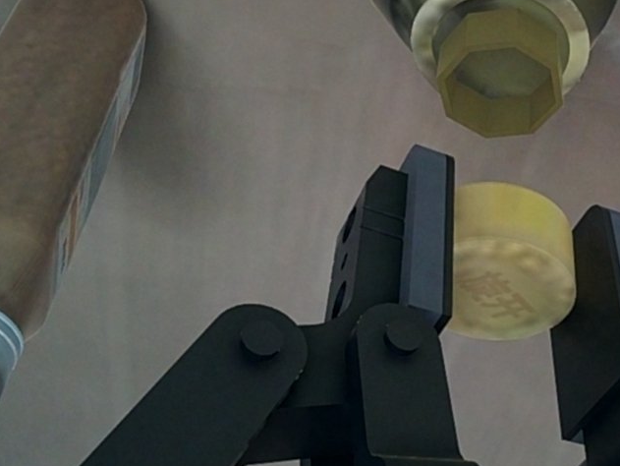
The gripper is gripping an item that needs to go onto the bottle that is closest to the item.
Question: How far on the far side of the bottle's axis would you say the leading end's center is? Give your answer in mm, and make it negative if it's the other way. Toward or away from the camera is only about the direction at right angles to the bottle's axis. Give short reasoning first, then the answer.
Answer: Leading end at x=491, y=232, bottle at x=500, y=91
Gap along the axis ≈ 22.8 mm
Pushed straight on, it lands at x=495, y=148
Its miss has a component of 56.7 px farther from the camera
Scale that way ≈ 3.81 px/mm
Offset = 56.7 / 3.81 = 14.9 mm
Final answer: +14.9

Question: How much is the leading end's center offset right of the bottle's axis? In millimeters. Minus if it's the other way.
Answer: -0.4

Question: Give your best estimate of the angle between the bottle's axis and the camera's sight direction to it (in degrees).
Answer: 40°

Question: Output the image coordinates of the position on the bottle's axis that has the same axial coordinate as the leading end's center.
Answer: x=496, y=175
